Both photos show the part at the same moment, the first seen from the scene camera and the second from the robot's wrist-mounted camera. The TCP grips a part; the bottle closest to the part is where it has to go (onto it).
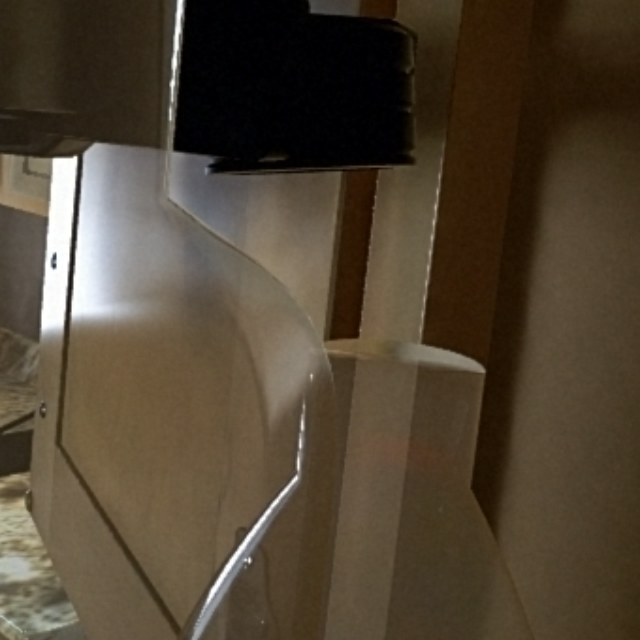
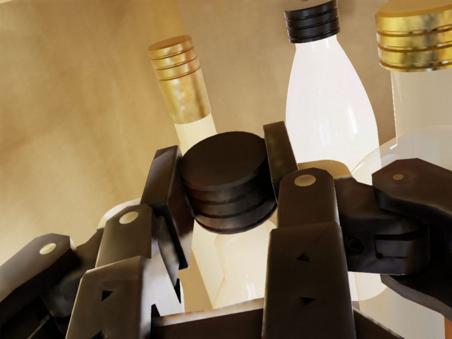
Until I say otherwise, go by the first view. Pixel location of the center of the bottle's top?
x=396, y=360
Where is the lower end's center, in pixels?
x=312, y=171
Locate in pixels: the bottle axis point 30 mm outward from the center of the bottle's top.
x=421, y=147
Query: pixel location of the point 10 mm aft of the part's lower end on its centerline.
x=309, y=100
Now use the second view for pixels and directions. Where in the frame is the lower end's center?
x=236, y=202
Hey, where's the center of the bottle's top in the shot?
x=245, y=236
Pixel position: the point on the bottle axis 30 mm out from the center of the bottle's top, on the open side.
x=226, y=169
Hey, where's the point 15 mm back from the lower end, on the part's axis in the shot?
x=225, y=166
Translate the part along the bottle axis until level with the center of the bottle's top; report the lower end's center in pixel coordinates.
x=252, y=260
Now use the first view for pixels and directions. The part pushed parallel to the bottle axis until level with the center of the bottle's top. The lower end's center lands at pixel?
x=295, y=342
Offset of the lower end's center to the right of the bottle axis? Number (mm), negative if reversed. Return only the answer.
-14.7
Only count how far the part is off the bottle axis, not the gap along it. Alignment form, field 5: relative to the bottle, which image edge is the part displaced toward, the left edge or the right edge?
Left edge
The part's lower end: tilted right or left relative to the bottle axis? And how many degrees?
Right, 9°
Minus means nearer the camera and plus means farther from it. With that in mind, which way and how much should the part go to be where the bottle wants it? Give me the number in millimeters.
-4.6 mm
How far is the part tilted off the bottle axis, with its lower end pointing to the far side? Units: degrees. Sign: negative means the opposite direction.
-4
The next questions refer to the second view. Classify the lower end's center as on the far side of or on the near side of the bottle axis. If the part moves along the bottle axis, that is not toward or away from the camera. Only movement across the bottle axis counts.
Near side
